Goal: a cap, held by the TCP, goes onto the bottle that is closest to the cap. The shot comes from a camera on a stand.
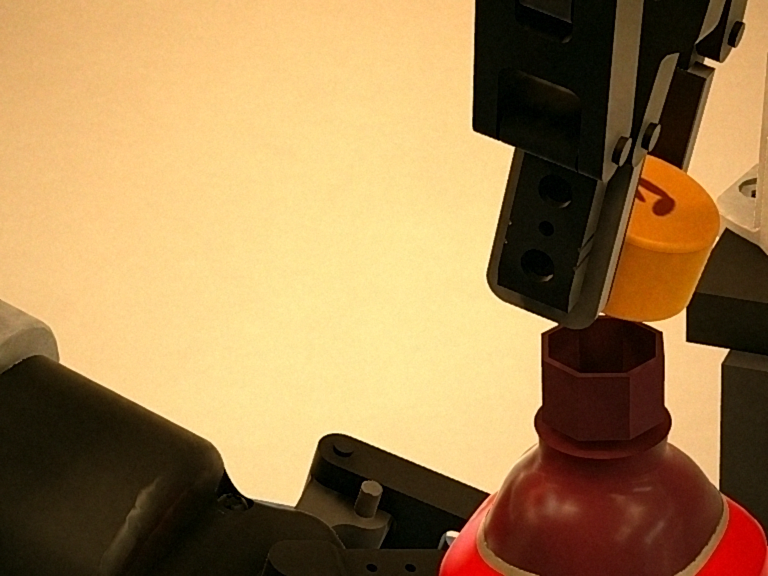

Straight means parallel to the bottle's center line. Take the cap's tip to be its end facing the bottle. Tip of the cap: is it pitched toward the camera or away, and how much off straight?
Away, 6°

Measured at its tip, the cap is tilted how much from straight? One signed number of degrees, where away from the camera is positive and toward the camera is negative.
+6°

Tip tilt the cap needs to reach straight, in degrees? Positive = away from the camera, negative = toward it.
-6°

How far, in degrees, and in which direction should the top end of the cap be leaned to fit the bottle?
20° to the left

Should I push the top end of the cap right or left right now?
Left

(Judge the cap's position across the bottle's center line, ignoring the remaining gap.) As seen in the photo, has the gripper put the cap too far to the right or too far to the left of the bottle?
It has put it too far to the right.

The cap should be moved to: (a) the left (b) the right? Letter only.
a

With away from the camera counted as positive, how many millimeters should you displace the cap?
1.1 mm

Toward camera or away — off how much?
1.1 mm toward the camera.
